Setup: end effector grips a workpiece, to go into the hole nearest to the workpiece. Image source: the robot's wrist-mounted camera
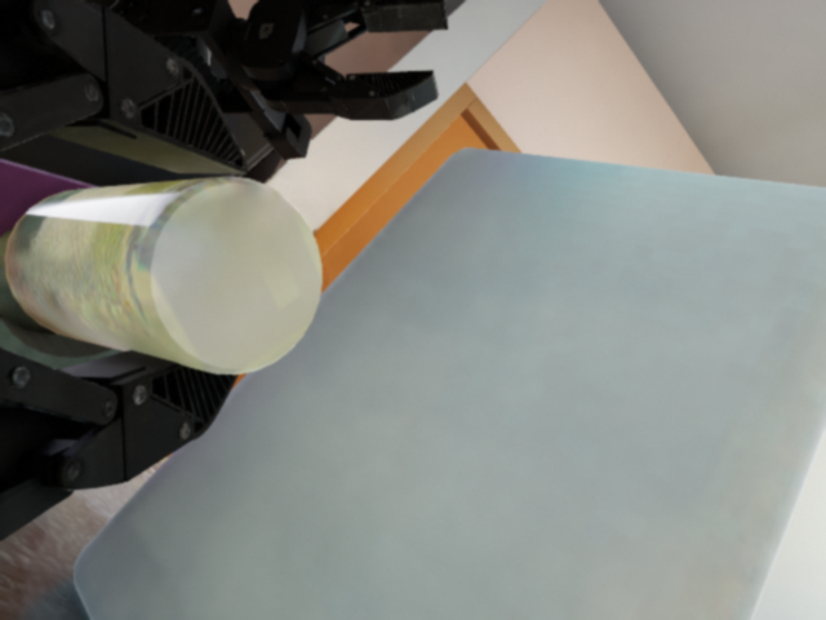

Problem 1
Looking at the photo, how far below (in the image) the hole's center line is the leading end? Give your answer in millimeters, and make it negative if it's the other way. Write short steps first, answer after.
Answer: Leading end at (99, 265), hole at (83, 292)
Gap along the axis ≈ 29.3 mm
Pushed straight in, it lands at (80, 252)
Its miss has a component of 39.3 px toward the top of the picture
Scale that way ≈ 2.0 px/mm
Offset = 39.3 / 2.0 = 19.6 mm
=> -19.6
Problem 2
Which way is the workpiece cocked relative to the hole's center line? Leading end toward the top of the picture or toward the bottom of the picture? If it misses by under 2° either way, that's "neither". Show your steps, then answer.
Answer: Leading end at (99, 265)
50 mm back along its center line: (141, 269)
If it were straight, that would be at (140, 294)
The difference has a component of 23.6 px toward the top of the picture
At about 2.51 px/mm, that's 23.6 / 2.51 = 9.4 mm
Its rear end leans asin(9.4 / 50) = 11° that way, so its leading end points toward the bottom of the picture
=> Down
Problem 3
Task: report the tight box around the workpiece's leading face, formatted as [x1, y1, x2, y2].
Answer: [4, 189, 176, 340]
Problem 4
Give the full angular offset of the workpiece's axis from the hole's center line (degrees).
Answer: 11°
